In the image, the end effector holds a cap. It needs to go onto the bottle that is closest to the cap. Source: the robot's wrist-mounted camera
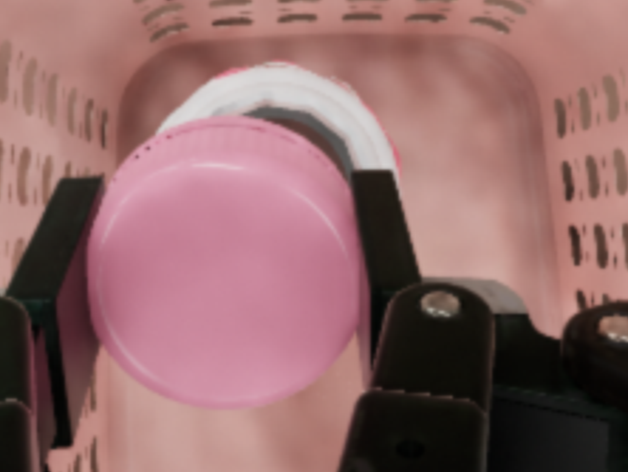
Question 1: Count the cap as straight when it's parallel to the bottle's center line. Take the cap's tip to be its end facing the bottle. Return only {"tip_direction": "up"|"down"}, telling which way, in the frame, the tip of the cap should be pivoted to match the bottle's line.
{"tip_direction": "down"}

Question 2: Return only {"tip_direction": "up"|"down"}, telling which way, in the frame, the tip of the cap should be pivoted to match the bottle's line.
{"tip_direction": "down"}

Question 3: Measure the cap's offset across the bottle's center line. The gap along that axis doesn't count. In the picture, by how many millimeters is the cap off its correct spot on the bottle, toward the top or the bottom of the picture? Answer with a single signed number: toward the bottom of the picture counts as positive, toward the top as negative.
+8 mm

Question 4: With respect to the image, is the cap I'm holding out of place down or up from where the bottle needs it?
down

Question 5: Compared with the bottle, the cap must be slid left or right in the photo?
Right

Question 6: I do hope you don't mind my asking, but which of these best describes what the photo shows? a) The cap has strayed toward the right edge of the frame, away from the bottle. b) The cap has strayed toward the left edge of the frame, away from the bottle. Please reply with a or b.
b
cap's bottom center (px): (228, 240)
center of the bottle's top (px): (274, 190)
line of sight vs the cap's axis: 26°
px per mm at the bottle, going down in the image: 5.9
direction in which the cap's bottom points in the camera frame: [0.00, -0.27, 0.96]
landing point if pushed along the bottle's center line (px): (233, 236)
